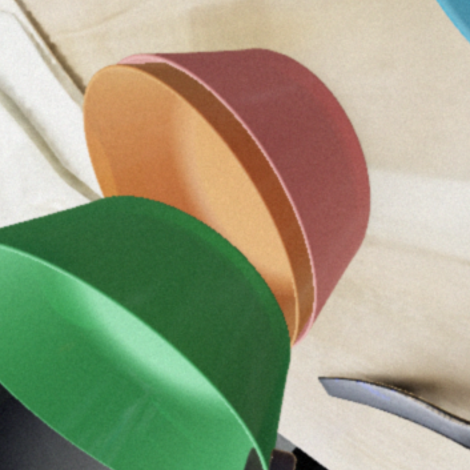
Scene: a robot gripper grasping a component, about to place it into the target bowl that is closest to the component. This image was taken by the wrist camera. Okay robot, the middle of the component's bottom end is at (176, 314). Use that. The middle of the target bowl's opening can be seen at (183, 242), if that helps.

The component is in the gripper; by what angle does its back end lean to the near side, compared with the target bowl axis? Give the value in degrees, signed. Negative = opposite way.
18

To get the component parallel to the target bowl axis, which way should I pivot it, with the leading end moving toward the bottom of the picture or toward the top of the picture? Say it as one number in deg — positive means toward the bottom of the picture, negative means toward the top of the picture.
9

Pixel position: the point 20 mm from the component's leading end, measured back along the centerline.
(146, 348)

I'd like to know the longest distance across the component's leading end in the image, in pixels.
258 px

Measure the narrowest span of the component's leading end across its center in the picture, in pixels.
148 px

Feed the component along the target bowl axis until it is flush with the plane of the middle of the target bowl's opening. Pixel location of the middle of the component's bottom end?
(213, 286)
